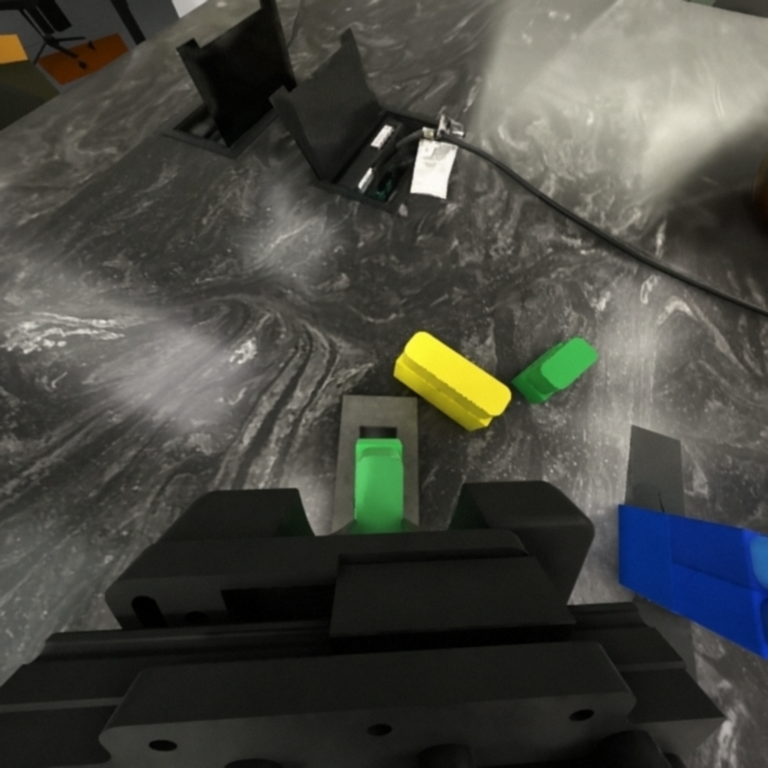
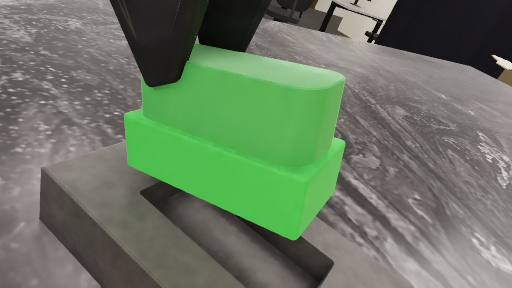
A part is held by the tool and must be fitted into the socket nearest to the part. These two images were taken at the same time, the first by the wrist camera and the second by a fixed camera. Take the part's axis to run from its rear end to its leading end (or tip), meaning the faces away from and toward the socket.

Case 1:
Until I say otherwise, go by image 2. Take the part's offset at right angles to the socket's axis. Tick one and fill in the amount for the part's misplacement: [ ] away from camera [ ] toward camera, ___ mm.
Away from camera, 2.5 mm
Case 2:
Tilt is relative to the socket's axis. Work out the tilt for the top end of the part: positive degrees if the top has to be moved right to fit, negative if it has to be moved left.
+15°
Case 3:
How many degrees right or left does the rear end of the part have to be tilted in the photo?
15° right.
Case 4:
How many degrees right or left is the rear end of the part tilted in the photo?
15° left.
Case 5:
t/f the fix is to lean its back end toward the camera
true
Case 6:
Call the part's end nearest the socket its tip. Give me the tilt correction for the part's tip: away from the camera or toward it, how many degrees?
Away from the camera, 4°
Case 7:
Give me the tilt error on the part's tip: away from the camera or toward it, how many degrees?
Toward the camera, 4°
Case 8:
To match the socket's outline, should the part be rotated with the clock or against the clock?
with
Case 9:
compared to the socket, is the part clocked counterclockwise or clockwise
counterclockwise
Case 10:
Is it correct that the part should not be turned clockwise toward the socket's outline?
No
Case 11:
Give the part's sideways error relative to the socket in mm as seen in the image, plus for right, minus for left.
-9.8 mm
